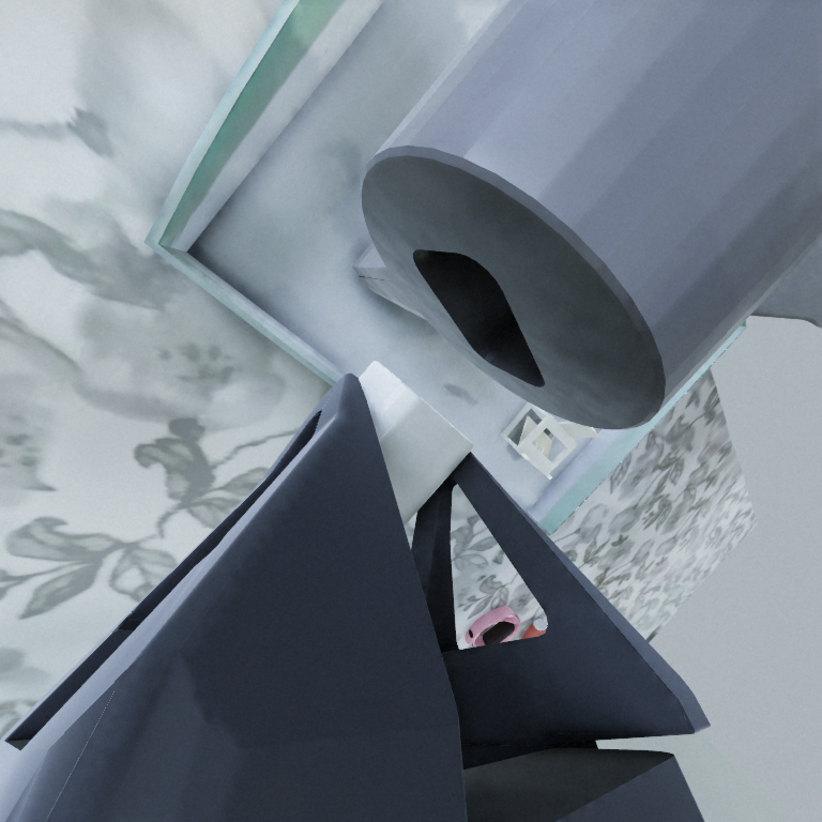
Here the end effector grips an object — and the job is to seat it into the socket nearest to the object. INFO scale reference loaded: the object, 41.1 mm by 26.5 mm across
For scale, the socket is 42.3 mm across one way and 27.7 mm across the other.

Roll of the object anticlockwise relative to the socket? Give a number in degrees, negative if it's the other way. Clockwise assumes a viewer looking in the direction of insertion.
3
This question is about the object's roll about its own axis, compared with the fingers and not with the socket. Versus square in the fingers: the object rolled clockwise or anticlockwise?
clockwise
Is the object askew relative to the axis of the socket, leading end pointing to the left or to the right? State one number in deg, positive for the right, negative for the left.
-1
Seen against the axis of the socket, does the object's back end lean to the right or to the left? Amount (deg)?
1° right
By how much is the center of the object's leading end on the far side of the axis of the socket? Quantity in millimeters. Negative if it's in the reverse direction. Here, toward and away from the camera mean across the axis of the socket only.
23
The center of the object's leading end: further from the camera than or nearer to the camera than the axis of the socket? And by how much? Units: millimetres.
23 mm further
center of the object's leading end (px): [427, 403]
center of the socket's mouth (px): [481, 325]
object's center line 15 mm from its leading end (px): [397, 438]
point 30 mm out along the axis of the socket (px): [399, 418]
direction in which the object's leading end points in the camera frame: [0.65, -0.76, -0.04]
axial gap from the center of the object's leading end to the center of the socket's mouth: 23 mm
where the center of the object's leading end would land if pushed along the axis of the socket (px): [473, 351]
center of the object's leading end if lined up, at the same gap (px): [419, 396]
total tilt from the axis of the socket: 1°
